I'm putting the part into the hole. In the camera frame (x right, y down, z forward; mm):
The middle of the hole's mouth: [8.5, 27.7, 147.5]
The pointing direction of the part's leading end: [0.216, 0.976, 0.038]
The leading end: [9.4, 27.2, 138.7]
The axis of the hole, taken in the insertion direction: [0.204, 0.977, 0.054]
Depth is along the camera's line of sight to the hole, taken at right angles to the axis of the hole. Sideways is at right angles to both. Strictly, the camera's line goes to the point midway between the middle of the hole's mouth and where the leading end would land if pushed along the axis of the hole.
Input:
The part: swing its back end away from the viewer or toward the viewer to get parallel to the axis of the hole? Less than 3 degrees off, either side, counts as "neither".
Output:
neither
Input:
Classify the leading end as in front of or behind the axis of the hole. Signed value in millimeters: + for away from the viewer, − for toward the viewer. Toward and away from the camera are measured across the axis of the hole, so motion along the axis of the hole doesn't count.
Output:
-8.7
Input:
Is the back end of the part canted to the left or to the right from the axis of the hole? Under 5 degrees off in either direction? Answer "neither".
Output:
neither
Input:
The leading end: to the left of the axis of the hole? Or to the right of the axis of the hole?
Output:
right
